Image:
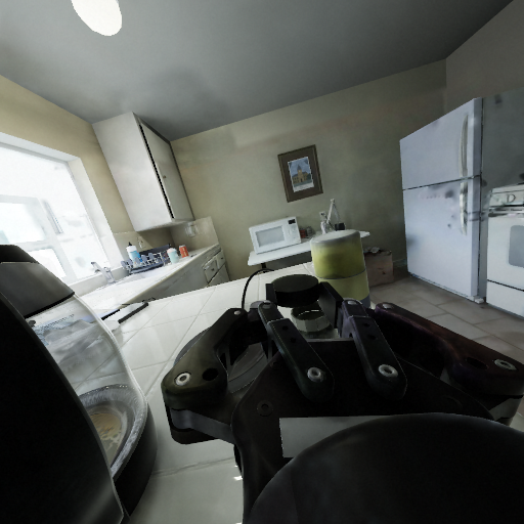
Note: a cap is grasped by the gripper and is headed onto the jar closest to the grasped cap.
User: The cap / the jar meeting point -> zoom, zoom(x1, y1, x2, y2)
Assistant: zoom(250, 230, 360, 340)
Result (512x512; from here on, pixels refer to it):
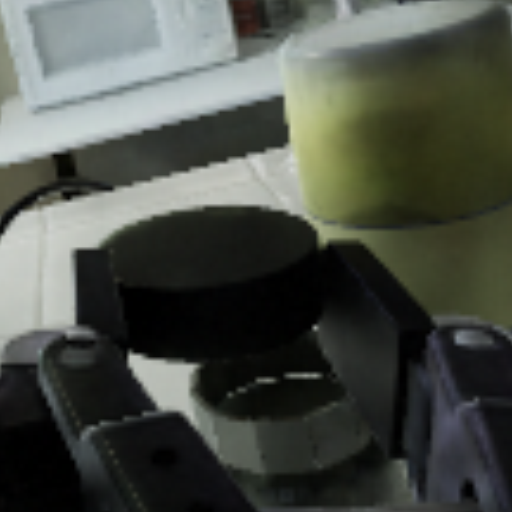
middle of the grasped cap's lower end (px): [210, 309]
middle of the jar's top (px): [279, 370]
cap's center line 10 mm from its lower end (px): [204, 262]
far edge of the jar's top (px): [267, 329]
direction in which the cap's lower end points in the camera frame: [0.17, 0.96, 0.24]
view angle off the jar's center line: 61°
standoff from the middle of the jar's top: 20.1 mm
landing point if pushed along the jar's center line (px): [231, 399]

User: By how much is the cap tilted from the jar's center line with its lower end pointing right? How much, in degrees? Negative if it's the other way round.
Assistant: -5

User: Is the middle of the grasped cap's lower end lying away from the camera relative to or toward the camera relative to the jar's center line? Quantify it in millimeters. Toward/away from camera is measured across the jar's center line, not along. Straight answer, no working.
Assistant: toward, 7.9 mm

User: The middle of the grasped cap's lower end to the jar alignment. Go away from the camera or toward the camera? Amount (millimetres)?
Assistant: away, 7.9 mm
